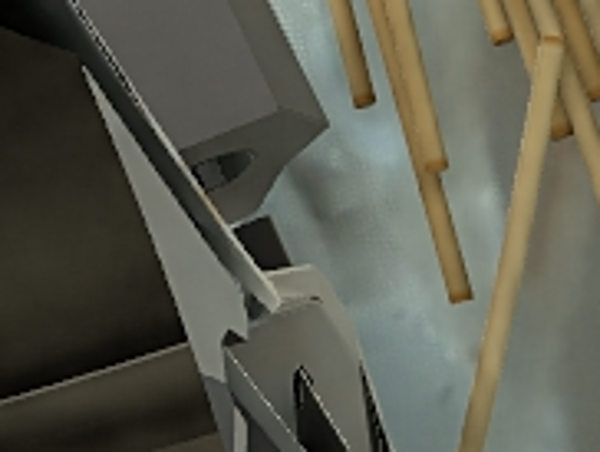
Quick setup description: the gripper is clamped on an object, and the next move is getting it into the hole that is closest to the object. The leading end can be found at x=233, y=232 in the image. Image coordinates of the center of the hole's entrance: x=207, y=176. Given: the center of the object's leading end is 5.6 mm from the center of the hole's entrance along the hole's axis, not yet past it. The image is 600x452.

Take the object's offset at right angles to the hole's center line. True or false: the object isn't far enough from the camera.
False
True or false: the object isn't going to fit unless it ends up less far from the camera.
True
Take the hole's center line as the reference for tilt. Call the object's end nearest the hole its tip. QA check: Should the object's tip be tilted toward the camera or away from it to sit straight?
The tip should be tilted 8° away from the camera.
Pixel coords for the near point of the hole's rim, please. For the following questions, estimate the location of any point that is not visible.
x=201, y=163
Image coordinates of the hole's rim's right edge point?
x=254, y=156
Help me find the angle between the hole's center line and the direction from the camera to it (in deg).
75
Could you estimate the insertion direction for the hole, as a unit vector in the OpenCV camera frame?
[-0.41, -0.84, 0.36]
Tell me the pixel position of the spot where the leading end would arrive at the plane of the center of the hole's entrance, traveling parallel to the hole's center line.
x=216, y=193
